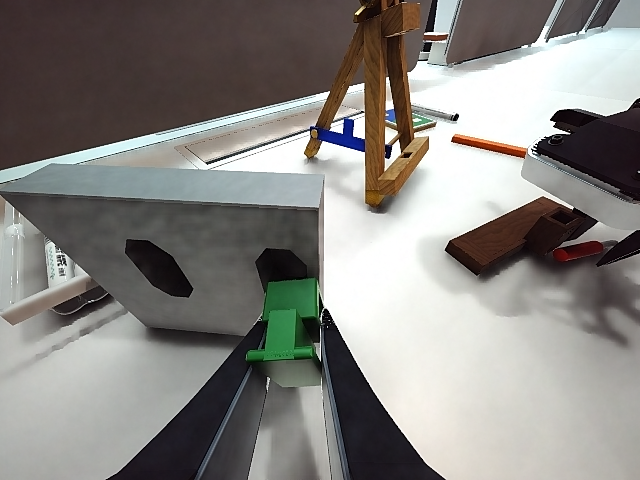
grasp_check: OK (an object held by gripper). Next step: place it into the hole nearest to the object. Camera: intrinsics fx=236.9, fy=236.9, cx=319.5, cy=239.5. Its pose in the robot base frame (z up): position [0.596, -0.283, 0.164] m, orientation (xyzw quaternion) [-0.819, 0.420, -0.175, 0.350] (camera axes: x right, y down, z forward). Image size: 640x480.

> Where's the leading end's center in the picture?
[298, 294]

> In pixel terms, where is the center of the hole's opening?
[283, 281]

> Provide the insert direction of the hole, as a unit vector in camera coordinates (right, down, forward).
[0.10, -0.69, 0.72]

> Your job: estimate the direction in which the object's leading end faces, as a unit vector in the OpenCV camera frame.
[-0.02, -0.75, 0.66]

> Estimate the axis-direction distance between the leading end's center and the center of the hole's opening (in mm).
6.3 mm

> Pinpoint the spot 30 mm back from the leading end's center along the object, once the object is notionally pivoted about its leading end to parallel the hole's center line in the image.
[285, 361]

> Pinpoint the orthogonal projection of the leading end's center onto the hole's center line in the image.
[281, 292]

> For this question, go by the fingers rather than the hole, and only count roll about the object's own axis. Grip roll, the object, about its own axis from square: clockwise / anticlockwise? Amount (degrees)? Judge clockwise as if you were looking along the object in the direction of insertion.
anticlockwise, 7.6 degrees

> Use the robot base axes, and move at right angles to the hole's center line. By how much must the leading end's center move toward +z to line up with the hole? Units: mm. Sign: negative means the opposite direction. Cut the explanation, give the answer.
+0.4

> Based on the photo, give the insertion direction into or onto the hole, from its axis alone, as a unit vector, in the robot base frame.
[0.86, 0.51, 0.00]

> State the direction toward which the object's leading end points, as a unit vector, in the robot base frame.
[0.80, 0.60, 0.09]

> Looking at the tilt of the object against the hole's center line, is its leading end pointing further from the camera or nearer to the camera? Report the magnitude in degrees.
nearer, 3.6 degrees

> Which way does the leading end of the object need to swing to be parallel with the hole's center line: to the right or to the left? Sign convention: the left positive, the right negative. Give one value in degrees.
-7.4

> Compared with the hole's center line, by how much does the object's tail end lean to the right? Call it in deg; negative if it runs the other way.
+7.4
